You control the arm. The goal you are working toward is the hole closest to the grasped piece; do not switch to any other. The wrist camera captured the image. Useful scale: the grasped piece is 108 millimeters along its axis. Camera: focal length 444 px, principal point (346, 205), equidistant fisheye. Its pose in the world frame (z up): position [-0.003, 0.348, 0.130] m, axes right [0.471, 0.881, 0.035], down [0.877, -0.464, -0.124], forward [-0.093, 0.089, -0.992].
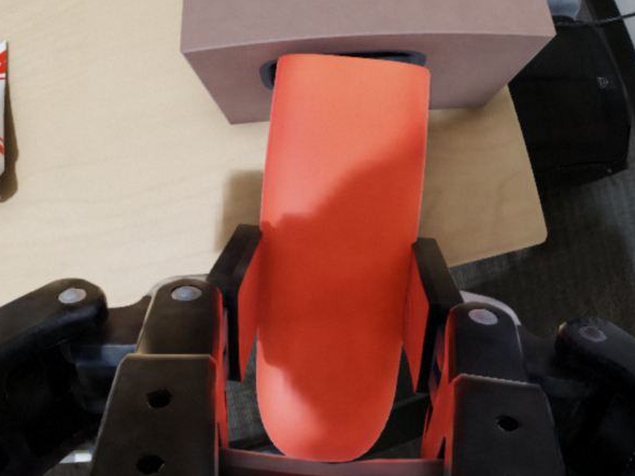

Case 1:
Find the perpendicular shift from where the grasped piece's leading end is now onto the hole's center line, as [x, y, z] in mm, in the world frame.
[-0.9, -2.1, -8.6]

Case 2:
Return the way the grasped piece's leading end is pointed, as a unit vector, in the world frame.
[-0.84, 0.54, 0.08]

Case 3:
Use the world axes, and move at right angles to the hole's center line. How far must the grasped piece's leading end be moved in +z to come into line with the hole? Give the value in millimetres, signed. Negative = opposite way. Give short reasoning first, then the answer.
Move right ≈ -3.0 mm, along [0.39, 0.92, 0.08]
Move away from the camera ≈ 8.4 mm, along [0.03, 0.07, -1.00]
z: -3.0 × 0.08 + 8.4 × -1.0 = -8.6 mm
Final answer: -8.6

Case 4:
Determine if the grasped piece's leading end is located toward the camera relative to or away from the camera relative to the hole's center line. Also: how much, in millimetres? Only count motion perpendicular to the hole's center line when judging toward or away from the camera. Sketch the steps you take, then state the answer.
Leading end at (353, 69), hole at (342, 71)
Gap along the axis ≈ 3.5 mm
Pushed straight in, it lands at (352, 58)
Its miss has a component of 12.3 px toward the camera
Scale that way ≈ 1.47 px/mm
Offset = 12.3 / 1.47 = 8.4 mm
Final answer: Toward, 8.4 mm

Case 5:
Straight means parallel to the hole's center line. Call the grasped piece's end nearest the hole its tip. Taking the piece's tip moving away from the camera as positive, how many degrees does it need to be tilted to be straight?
4°

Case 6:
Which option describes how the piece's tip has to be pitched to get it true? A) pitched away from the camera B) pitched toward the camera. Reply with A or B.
A

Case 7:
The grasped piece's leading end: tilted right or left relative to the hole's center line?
Right

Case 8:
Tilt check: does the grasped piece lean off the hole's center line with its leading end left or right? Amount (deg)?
Right, 10°

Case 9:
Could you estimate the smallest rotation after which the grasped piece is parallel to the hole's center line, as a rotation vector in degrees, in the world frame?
[-2, -4, 10]
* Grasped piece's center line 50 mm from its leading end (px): (337, 255)
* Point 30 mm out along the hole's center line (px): (352, 171)
